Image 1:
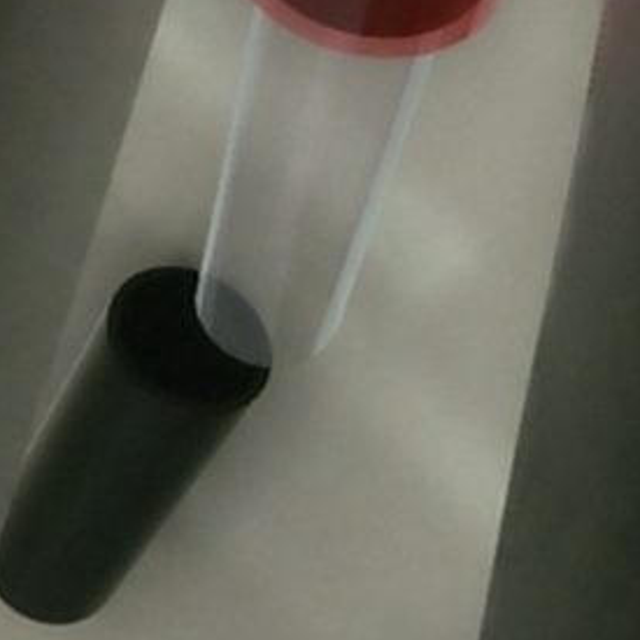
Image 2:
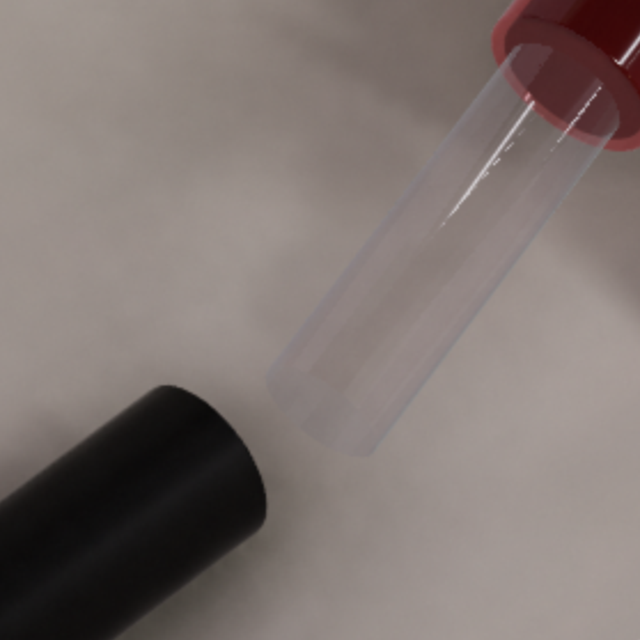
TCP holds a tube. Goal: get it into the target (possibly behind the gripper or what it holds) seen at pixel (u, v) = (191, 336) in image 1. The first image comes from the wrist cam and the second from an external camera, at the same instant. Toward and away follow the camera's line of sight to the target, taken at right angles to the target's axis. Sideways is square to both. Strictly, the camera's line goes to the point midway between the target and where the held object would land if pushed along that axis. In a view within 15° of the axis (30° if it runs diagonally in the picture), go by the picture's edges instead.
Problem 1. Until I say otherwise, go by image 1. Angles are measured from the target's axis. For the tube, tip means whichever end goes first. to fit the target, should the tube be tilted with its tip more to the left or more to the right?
left
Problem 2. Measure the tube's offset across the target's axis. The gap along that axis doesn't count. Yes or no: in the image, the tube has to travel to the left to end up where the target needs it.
Yes
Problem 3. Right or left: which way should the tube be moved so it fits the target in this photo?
left
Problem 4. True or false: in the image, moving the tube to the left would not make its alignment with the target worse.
True
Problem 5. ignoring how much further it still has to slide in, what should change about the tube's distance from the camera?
make it farther
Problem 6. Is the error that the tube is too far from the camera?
No
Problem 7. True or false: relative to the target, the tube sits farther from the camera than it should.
False
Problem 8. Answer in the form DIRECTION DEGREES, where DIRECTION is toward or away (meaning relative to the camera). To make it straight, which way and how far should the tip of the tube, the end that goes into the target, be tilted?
toward 12
